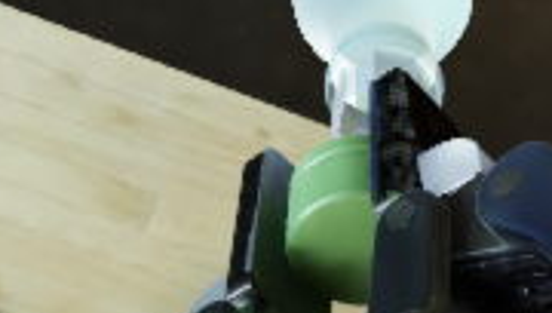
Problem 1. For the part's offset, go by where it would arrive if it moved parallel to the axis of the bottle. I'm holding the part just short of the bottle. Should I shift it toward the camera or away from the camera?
I should shift it toward the camera.
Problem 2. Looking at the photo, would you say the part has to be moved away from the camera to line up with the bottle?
No
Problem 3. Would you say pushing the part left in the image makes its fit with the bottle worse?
Yes
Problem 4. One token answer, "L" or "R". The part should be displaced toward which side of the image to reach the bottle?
R
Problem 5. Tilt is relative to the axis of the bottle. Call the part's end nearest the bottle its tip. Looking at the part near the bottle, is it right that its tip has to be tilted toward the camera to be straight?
No
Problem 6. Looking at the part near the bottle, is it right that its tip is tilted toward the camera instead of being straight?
Yes
